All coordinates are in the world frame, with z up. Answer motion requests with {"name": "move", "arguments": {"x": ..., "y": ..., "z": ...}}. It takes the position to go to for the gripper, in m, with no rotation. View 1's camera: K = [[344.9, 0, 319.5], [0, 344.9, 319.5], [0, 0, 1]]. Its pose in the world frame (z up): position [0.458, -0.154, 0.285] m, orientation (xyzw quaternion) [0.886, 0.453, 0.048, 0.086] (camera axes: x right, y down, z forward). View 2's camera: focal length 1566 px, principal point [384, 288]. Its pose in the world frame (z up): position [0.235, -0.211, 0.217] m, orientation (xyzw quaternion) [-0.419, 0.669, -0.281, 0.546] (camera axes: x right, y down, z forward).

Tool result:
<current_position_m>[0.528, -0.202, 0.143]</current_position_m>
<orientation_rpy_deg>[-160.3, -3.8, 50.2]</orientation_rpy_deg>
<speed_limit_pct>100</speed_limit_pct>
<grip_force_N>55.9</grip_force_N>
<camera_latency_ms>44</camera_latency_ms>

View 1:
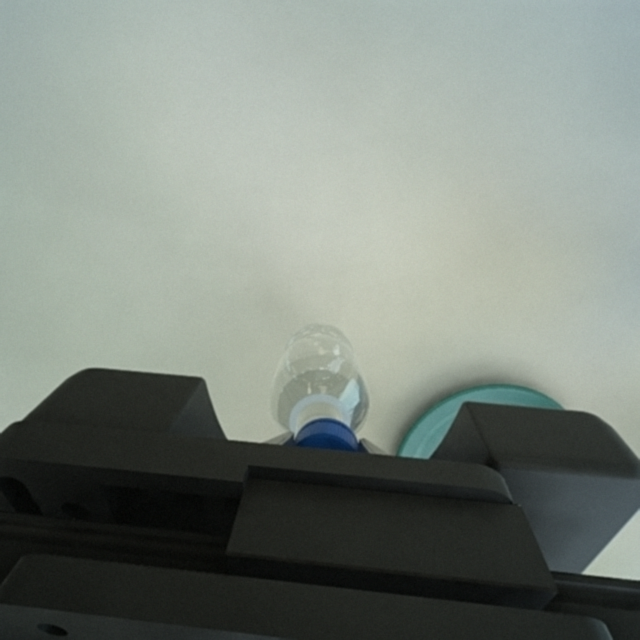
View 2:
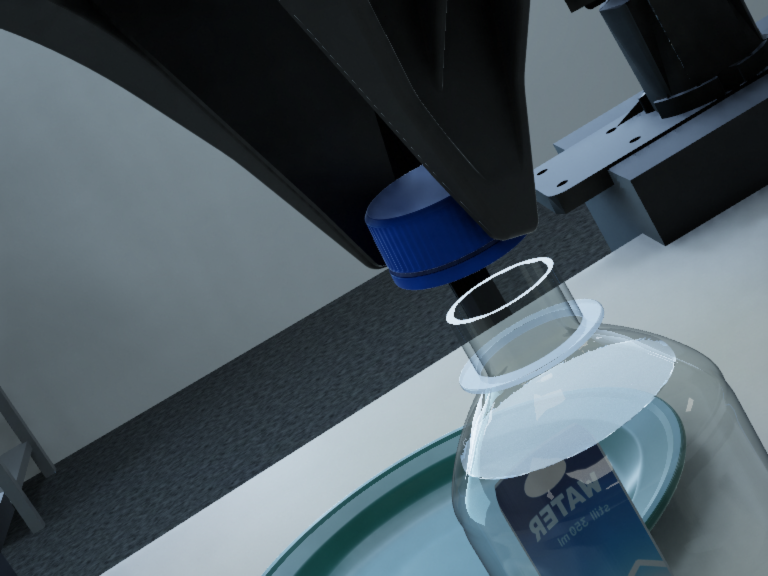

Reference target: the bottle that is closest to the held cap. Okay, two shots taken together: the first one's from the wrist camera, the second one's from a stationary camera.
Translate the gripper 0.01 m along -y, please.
{"name": "move", "arguments": {"x": 0.528, "y": -0.212, "z": 0.143}}

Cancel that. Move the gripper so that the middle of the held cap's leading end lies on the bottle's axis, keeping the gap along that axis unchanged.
{"name": "move", "arguments": {"x": 0.526, "y": -0.204, "z": 0.143}}
